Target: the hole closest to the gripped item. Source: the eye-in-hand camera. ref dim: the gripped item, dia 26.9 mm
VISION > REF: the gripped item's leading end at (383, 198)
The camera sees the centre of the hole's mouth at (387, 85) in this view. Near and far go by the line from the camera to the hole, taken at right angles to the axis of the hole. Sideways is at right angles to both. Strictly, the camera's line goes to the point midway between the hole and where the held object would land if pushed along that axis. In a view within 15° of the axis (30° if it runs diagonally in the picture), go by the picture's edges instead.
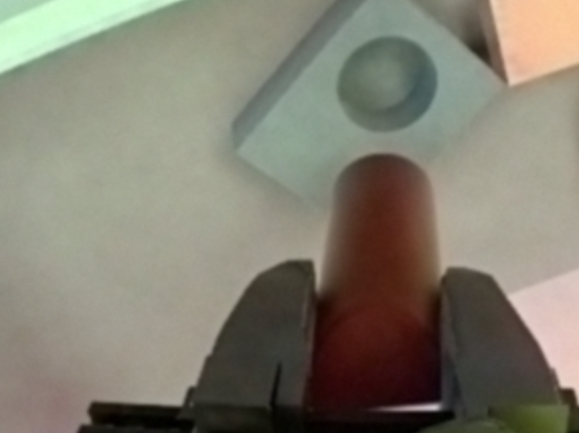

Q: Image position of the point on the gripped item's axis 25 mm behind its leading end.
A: (381, 251)

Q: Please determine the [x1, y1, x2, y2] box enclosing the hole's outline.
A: [336, 36, 437, 132]

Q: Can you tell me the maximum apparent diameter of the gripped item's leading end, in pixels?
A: 104

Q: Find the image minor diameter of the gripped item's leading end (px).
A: 90

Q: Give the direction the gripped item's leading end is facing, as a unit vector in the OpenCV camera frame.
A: [0.00, -0.50, 0.87]

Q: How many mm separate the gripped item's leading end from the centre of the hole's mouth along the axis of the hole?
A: 24.4 mm

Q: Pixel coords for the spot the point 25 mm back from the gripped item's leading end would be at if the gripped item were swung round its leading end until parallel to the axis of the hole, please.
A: (405, 250)

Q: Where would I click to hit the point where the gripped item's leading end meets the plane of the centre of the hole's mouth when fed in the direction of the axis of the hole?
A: (365, 158)

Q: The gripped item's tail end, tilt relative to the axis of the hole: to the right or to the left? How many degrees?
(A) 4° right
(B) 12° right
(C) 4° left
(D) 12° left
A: D

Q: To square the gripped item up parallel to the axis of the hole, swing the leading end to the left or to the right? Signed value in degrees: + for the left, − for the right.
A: 12

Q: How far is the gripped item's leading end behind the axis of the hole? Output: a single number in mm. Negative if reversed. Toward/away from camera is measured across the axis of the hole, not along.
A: 16.9

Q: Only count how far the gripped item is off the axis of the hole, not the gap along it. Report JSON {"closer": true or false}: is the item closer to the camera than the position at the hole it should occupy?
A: {"closer": false}
